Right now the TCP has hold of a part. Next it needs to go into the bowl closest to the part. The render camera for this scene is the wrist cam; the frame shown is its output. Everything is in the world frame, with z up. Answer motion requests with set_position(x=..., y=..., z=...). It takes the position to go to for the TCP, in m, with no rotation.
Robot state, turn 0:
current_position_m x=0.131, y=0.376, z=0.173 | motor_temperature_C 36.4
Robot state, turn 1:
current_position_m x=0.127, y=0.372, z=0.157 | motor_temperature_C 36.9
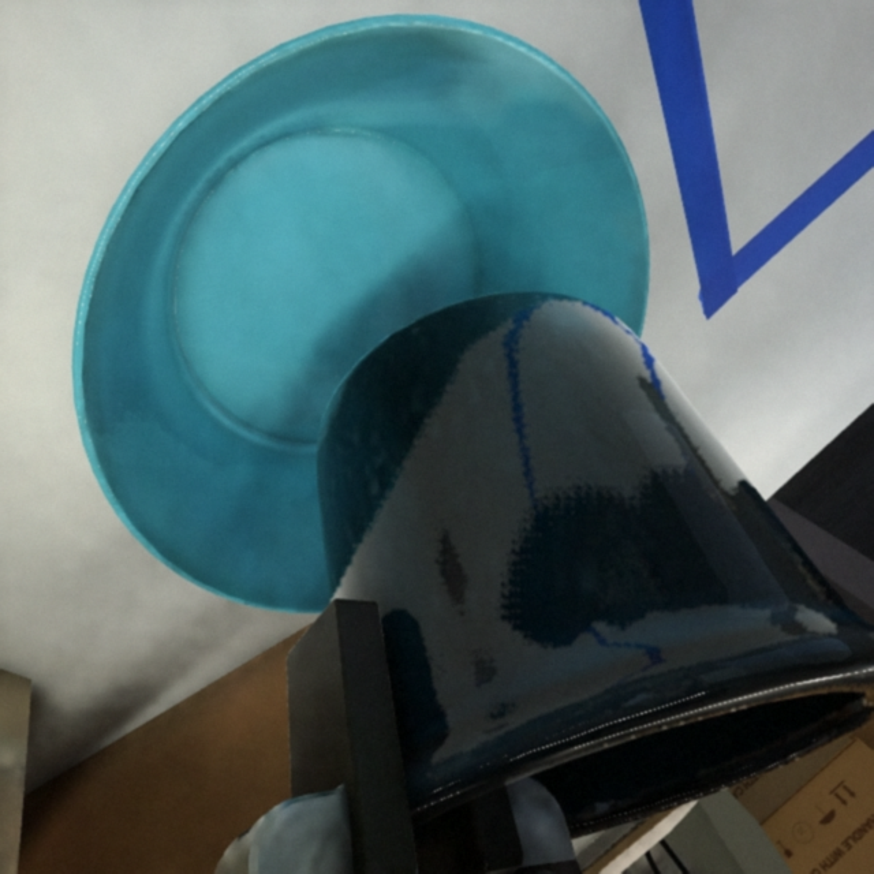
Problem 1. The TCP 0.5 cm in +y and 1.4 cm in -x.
set_position(x=0.113, y=0.377, z=0.157)

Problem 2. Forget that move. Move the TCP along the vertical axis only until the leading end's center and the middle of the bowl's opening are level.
set_position(x=0.127, y=0.372, z=0.139)

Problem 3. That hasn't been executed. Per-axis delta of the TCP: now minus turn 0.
x=-0.004, y=-0.004, z=-0.016

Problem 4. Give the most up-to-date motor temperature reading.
36.9 C

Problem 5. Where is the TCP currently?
x=0.127, y=0.372, z=0.157
